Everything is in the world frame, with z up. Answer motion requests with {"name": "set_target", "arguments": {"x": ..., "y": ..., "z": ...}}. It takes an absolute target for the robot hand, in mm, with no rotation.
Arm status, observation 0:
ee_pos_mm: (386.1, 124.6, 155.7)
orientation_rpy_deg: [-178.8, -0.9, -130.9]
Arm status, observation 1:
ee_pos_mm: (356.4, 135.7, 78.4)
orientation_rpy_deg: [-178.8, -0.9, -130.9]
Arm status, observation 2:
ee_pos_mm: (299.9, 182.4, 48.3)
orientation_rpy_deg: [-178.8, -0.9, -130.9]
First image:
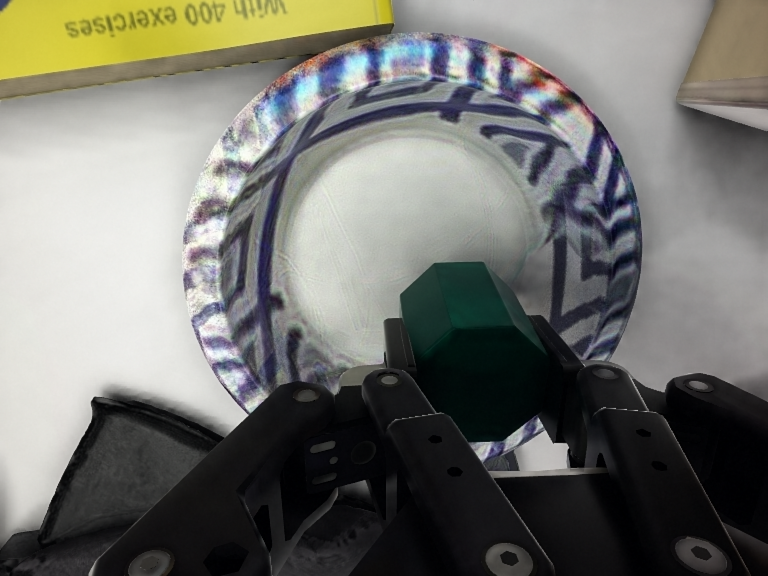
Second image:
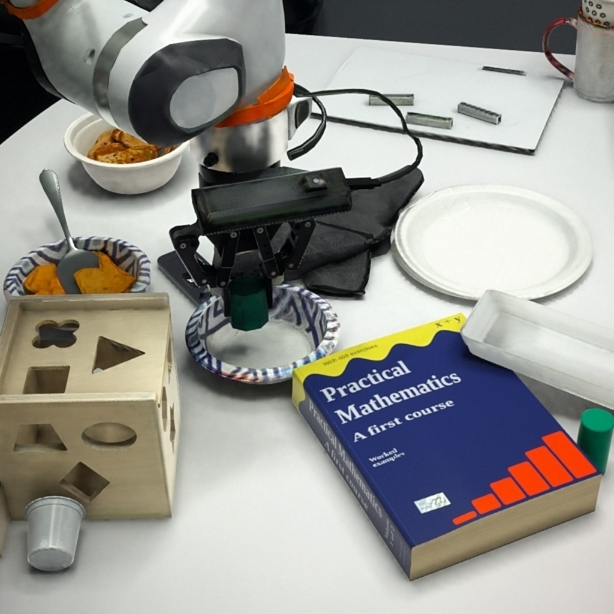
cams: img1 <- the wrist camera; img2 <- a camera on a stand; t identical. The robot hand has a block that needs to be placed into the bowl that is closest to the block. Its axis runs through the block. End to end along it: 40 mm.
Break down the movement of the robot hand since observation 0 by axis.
(-86.2, 57.8, -107.4)

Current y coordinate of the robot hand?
182.4

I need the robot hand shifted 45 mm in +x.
{"name": "set_target", "arguments": {"x": 344.9, "y": 182.4, "z": 48.3}}

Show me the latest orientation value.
[-178.8, -0.9, -130.9]
